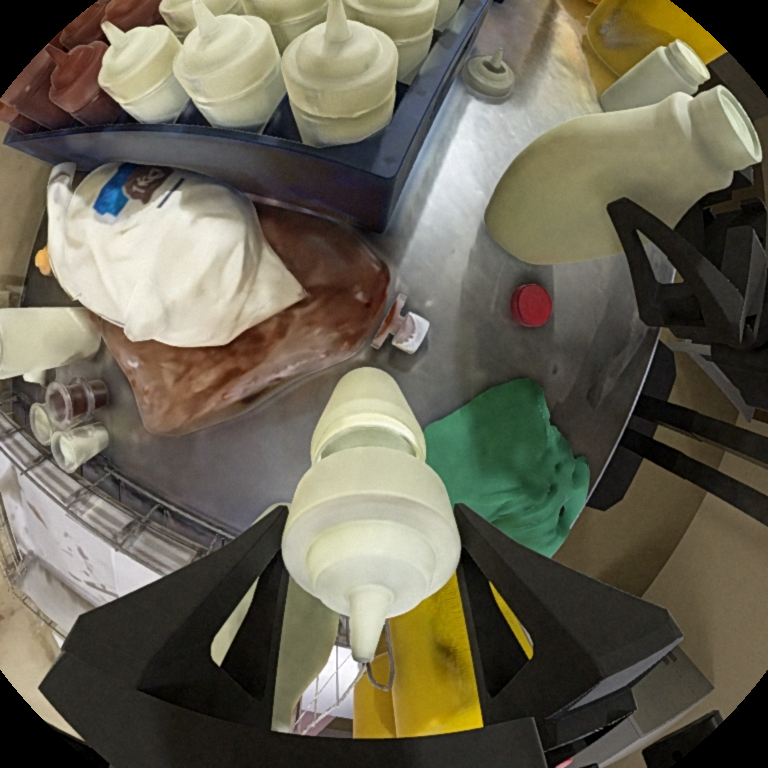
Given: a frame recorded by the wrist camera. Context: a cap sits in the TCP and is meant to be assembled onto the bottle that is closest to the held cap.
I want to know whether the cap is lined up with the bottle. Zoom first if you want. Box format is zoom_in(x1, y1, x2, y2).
zoom_in(110, 318, 560, 768)
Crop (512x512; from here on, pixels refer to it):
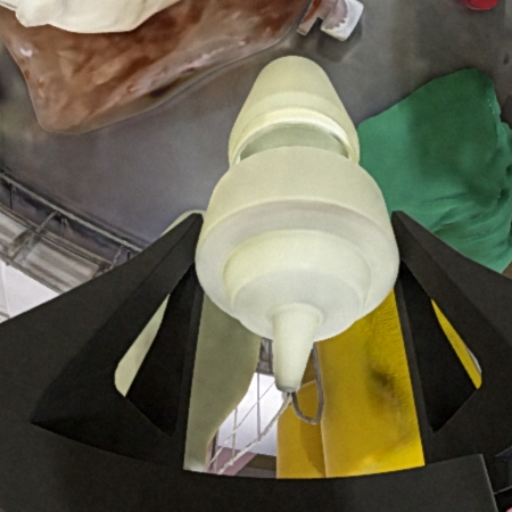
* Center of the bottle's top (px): [294, 183]

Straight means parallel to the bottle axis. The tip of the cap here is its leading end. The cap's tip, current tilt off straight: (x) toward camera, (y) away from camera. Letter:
x

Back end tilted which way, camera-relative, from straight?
Away from the camera.
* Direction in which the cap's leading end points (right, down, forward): [-0.03, -0.30, 0.95]

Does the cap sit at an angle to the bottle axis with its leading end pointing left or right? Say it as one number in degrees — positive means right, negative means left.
2

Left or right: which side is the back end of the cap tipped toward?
Left
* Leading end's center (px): [297, 222]
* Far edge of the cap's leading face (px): [299, 280]
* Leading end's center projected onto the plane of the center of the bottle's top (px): [295, 183]
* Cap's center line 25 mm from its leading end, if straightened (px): [299, 274]
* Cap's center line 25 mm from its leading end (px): [297, 283]
